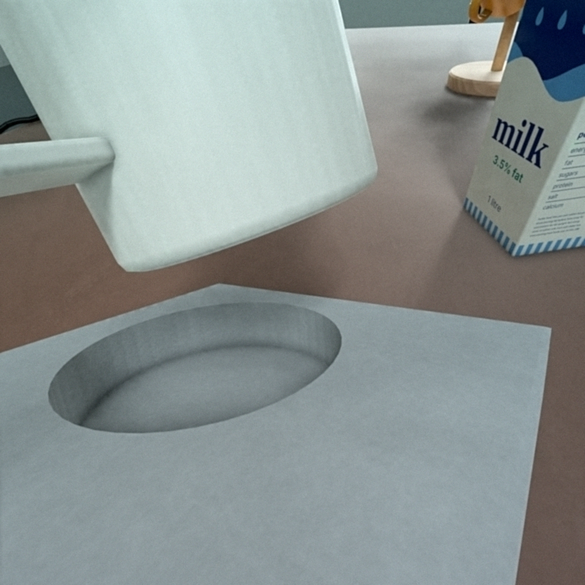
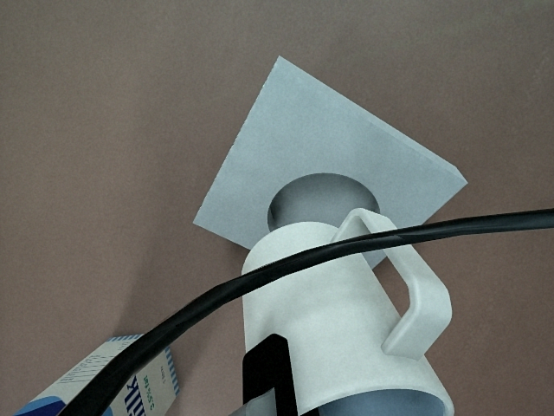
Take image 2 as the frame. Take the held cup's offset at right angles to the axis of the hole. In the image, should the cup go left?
No
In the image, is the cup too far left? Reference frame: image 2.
Yes
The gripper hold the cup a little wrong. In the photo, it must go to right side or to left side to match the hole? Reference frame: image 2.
Right side
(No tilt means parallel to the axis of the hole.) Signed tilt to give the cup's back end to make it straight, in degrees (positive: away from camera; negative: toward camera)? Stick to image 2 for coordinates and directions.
+3.5°
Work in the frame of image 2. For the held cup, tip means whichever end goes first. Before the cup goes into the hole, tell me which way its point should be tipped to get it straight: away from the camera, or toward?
Toward
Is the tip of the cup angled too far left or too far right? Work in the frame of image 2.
Too far left
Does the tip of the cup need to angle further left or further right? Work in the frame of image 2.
Further right
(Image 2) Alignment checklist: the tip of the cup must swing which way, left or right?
right
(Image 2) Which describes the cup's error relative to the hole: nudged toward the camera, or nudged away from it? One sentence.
It's nudged away from the camera.
